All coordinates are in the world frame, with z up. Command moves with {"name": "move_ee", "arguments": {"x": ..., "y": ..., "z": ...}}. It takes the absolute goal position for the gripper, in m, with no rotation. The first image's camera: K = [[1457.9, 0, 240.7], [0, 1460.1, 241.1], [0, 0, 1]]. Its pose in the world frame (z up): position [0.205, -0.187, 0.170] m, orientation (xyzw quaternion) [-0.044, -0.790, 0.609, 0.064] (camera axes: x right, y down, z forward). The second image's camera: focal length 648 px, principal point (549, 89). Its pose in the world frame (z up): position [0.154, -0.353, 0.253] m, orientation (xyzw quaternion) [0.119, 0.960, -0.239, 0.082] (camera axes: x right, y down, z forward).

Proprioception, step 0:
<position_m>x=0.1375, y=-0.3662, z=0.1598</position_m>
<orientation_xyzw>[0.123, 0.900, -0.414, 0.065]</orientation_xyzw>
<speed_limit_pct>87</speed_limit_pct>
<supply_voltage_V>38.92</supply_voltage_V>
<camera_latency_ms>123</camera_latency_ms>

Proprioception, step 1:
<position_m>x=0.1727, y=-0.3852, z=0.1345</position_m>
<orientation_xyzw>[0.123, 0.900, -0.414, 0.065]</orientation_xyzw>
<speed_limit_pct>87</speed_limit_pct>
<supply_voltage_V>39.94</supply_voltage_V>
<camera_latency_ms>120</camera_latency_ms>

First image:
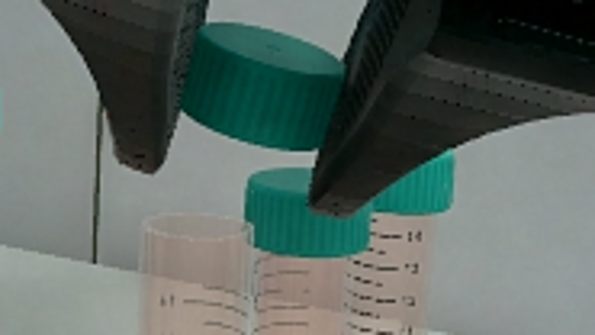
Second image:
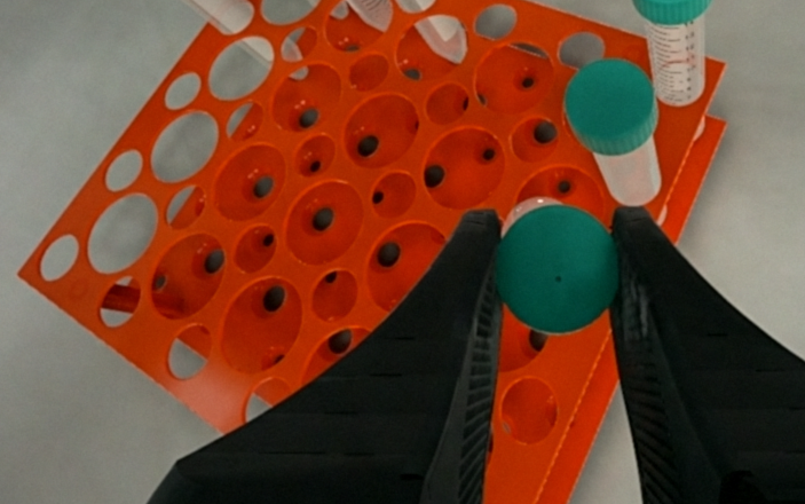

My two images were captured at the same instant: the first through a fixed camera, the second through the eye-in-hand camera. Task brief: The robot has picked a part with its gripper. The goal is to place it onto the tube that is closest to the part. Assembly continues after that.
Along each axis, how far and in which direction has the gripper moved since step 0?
x=0.0352, y=-0.0190, z=-0.0253

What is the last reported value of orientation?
[0.123, 0.900, -0.414, 0.065]
